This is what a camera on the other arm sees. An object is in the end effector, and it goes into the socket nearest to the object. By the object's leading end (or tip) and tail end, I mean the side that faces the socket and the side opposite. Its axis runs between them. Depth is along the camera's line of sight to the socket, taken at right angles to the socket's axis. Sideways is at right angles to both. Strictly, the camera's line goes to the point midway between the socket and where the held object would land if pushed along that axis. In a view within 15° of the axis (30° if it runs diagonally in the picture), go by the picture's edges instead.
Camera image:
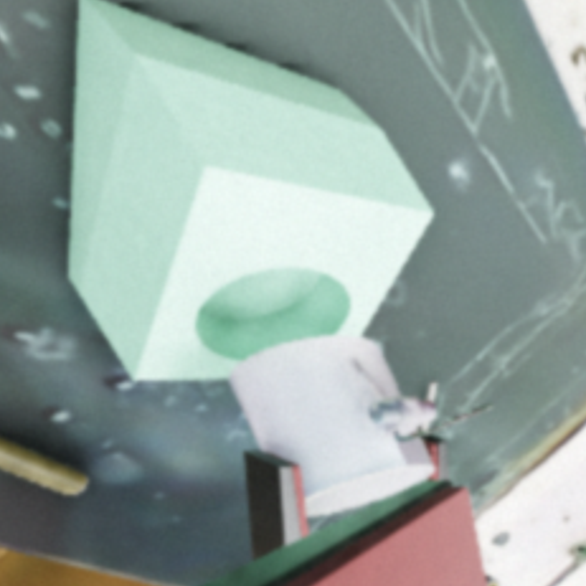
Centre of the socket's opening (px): [278, 317]
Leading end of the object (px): [308, 365]
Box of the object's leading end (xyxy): [228, 334, 379, 393]
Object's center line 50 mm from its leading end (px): [361, 480]
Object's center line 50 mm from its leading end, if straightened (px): [372, 468]
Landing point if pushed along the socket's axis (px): [278, 317]
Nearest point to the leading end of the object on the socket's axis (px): [308, 365]

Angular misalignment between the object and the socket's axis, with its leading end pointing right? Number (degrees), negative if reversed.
7

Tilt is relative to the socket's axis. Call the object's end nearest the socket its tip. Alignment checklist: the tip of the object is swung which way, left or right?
right

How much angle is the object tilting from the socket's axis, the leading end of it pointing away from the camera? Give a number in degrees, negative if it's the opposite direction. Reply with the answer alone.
-11

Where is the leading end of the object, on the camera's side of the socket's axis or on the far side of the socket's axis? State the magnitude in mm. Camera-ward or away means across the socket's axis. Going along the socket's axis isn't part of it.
0 mm
